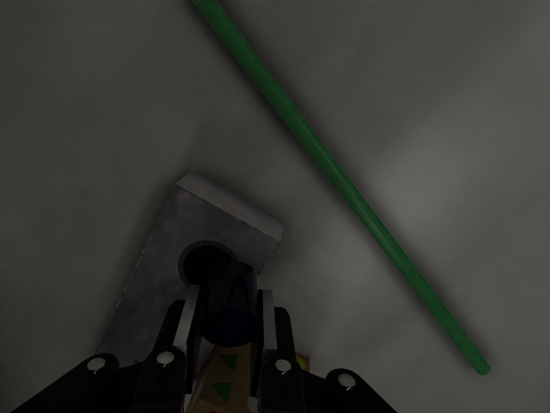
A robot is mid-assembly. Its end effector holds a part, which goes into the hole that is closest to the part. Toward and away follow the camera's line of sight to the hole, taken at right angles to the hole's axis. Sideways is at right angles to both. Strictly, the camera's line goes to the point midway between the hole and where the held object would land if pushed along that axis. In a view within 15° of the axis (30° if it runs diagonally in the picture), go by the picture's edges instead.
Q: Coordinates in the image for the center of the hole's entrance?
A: [209, 269]
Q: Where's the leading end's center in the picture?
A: [233, 279]
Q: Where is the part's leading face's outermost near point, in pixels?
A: [243, 261]
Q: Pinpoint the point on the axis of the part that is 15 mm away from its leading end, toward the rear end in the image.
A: [231, 306]
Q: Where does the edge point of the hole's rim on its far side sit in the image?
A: [200, 290]
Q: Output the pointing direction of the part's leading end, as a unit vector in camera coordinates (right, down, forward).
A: [-0.05, -0.56, 0.83]
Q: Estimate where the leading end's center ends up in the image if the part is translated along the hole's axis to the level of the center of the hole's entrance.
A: [235, 271]
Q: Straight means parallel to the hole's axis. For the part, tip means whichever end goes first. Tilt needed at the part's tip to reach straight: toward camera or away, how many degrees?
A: Away, 11°
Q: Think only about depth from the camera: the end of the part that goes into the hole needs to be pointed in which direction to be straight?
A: Away from the camera
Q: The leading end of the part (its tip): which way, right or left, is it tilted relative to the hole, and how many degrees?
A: Left, 14°
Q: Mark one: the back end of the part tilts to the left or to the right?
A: right
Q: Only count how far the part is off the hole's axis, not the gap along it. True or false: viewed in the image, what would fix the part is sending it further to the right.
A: False
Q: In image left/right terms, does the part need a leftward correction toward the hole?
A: Yes
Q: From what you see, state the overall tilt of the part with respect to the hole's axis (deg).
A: 17
